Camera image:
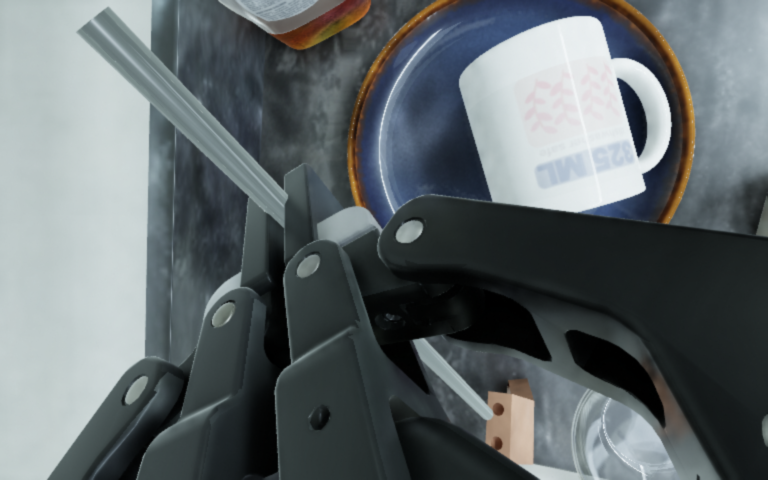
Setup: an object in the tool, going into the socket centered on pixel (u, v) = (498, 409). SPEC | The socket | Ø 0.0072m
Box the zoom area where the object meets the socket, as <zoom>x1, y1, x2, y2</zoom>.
<zoom>440, 380, 540, 480</zoom>
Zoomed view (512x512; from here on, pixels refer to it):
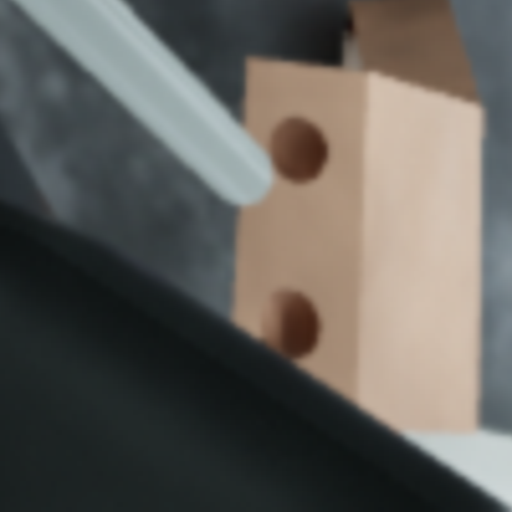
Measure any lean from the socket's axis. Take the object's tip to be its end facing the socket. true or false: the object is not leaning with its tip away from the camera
false
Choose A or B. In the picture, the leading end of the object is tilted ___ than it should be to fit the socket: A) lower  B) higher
A
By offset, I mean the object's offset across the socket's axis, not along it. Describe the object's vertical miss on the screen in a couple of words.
Too far down
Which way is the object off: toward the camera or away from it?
Toward the camera, 6.3 mm.
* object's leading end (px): (241, 172)
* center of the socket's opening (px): (298, 149)
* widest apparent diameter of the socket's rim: 67 px
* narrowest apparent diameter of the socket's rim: 57 px
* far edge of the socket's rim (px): (269, 143)
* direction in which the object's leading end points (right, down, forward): [0.46, 0.58, 0.68]
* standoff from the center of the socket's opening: 27.2 mm
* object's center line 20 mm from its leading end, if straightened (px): (152, 153)
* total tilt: 14 deg
